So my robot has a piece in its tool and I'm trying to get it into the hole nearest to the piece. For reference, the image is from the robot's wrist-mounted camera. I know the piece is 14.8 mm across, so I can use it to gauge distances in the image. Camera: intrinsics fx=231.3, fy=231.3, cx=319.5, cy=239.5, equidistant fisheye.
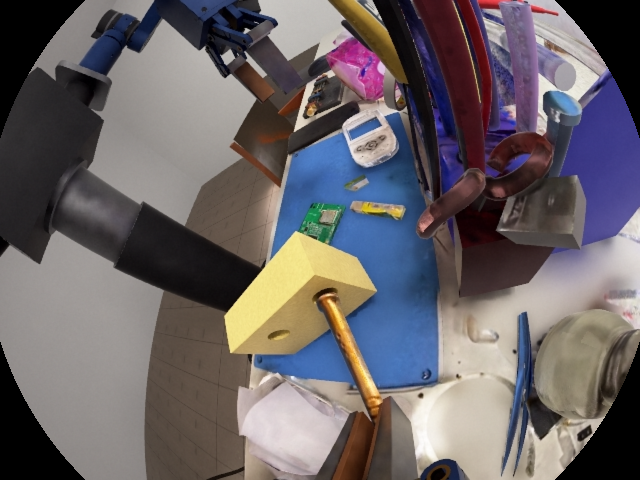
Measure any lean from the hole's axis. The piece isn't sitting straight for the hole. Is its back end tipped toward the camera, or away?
Toward

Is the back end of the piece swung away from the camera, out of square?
No

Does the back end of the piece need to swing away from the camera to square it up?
Yes

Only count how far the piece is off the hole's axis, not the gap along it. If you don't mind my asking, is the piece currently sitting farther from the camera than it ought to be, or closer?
closer

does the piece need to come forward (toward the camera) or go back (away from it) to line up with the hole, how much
back, 7 mm
